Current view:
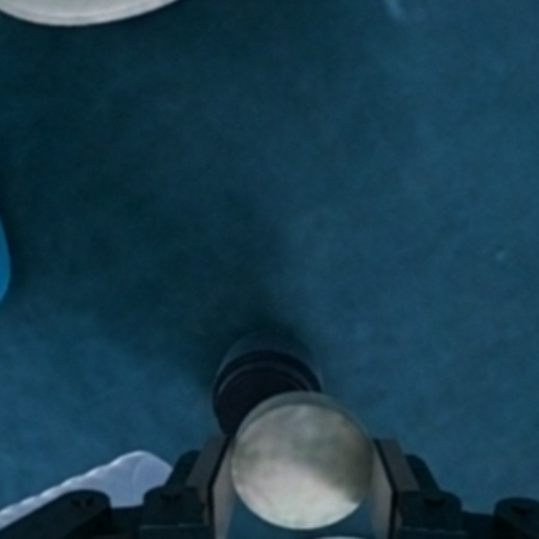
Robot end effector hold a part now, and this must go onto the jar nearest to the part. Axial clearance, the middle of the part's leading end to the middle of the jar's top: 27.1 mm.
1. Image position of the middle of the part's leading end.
(302, 454)
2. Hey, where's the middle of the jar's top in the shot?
(265, 416)
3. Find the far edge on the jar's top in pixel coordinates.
(263, 459)
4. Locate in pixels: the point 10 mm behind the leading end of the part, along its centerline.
(302, 470)
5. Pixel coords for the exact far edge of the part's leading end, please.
(297, 511)
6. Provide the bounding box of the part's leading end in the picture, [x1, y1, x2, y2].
[234, 391, 370, 510]
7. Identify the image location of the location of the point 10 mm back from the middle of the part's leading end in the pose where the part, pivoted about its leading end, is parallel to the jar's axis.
(302, 472)
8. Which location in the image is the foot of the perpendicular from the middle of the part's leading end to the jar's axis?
(259, 458)
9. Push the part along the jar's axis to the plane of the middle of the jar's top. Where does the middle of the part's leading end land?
(302, 412)
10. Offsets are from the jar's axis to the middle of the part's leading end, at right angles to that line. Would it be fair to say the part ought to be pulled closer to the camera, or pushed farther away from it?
pushed
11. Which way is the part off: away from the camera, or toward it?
toward
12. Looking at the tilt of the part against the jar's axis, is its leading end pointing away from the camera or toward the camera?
away
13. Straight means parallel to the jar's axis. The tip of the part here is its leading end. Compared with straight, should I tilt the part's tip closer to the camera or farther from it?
Closer to the camera.
